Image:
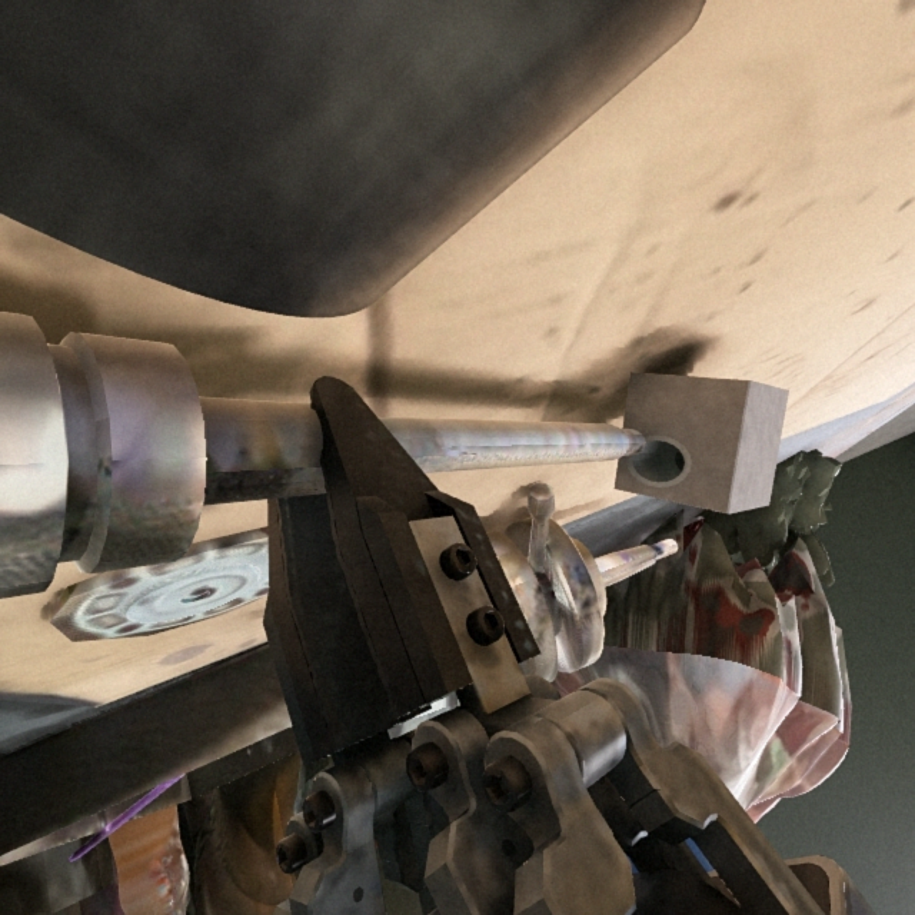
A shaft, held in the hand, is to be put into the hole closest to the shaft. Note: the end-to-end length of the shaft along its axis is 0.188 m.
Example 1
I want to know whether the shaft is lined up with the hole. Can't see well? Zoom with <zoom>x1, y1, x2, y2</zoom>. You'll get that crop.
<zoom>520, 340, 730, 550</zoom>
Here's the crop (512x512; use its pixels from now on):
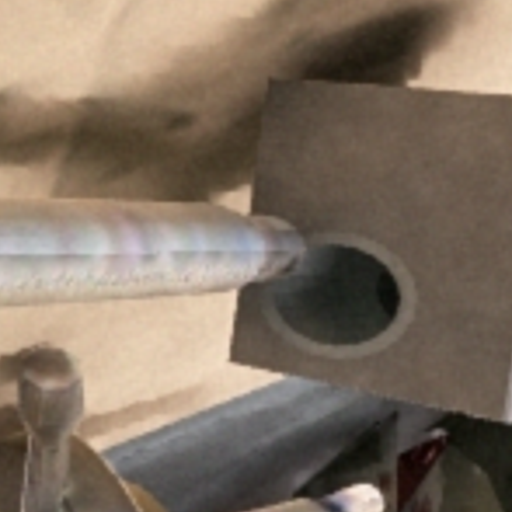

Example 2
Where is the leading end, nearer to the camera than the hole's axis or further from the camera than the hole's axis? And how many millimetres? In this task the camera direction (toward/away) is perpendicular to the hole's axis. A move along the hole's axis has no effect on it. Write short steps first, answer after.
Leading end at [263, 247], hole at [334, 295]
Gap along the axis ≈ 3.6 mm
Pushed straight in, it lands at [275, 247]
Its miss has a component of 59.0 px further from the camera
Scale that way ≈ 6.74 px/mm
Offset = 59.0 / 6.74 = 8.8 mm
Answer: Further, 8.8 mm

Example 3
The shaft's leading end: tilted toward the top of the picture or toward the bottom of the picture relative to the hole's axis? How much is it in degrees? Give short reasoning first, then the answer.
Leading end at [263, 247]
50 mm back along its center line: [60, 253]
If it were straight, that would be at [55, 242]
The difference has a component of 10.5 px toward the bottom of the picture
At about 8.7 px/mm, that's 10.5 / 8.7 = 1.2 mm
Its tail end leans asin(1.2 / 50) = 1° that way, so its leading end points toward the top of the picture
Answer: Up, 1 deg

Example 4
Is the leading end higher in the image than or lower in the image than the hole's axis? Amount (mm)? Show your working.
Leading end at [263, 247], hole at [334, 295]
Gap along the axis ≈ 3.6 mm
Pushed straight in, it lands at [275, 247]
Its miss has a component of 47.4 px toward the top of the picture
Scale that way ≈ 7.15 px/mm
Offset = 47.4 / 7.15 = 6.6 mm
Answer: Higher, 6.6 mm

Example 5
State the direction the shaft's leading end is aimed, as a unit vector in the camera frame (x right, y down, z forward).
[0.68, -0.03, 0.74]

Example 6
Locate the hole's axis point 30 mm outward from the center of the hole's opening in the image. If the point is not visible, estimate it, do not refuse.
[226, 298]

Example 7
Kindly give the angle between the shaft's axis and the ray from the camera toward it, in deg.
27 deg
